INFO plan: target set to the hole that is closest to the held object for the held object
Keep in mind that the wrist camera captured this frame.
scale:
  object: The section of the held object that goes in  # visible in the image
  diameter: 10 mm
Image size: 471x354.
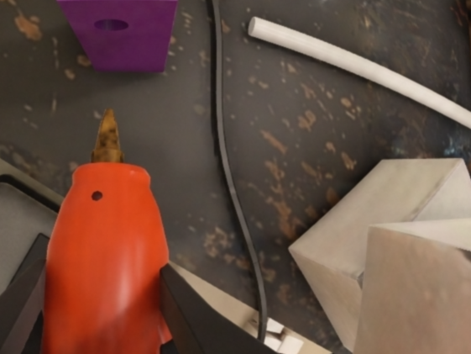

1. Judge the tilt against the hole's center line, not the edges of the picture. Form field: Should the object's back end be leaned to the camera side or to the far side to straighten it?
The back end should be leaned 14.9° to the far side.

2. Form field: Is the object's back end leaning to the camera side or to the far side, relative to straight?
The back end leans 14.9° to the camera side.

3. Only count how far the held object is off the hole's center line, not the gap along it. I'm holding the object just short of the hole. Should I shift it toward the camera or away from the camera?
I should shift it away from the camera.

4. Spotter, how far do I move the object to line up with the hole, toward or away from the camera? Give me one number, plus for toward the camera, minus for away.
-2.5 mm
